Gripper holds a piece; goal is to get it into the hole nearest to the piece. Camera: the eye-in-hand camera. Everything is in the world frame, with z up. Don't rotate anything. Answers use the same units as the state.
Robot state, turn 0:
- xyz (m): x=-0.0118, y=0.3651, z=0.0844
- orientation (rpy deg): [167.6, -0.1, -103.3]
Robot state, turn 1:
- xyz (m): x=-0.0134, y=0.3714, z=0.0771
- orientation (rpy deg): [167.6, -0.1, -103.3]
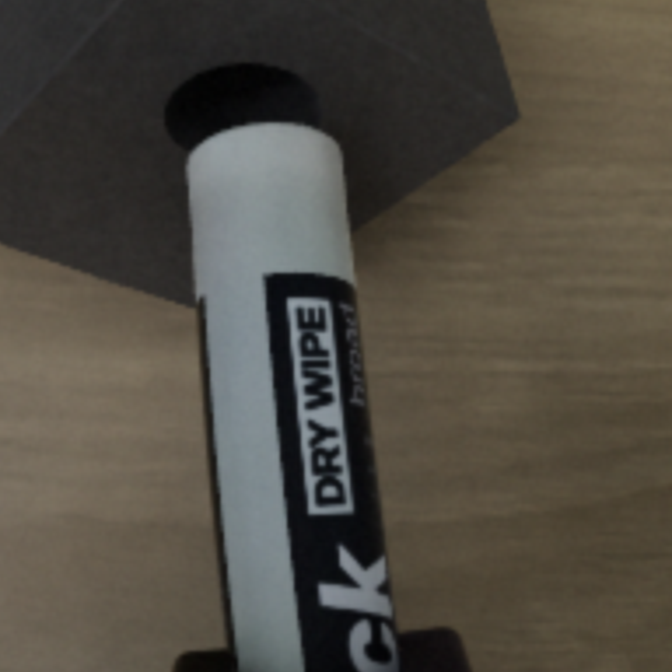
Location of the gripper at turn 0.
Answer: x=-0.0118, y=0.3651, z=0.0844
